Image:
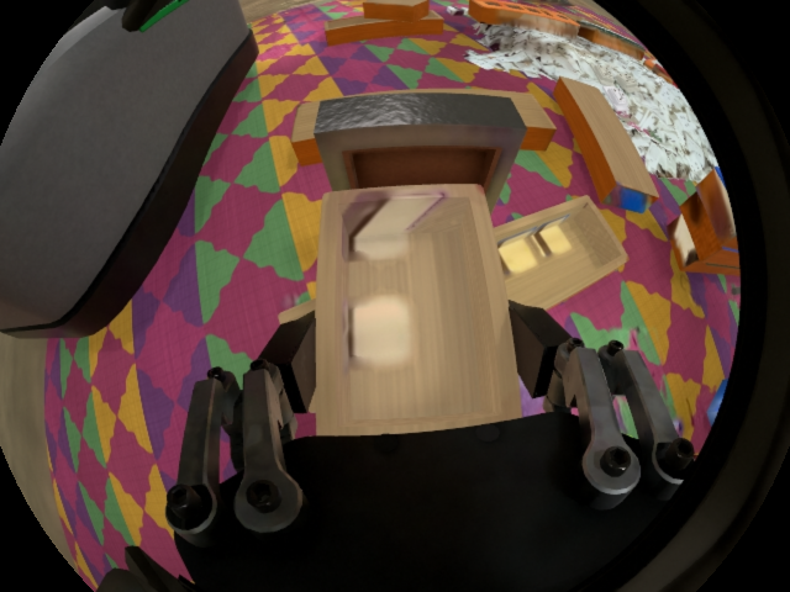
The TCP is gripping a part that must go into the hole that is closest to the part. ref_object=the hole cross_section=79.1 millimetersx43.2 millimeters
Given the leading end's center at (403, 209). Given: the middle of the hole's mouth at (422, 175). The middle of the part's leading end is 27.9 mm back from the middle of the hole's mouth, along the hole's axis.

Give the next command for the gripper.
Move the part 12 mm right and 6 mm to the far side. Then slide it straight in.
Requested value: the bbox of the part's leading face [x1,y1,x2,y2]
[323, 183, 481, 234]
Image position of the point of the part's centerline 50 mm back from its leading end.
(410, 302)
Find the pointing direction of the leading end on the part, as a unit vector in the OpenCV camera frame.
[-0.05, -0.95, 0.32]
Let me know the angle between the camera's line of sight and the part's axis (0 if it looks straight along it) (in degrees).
54°
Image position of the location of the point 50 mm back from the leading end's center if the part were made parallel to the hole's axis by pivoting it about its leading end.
(410, 302)
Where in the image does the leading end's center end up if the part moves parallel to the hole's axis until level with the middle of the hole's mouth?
(400, 170)
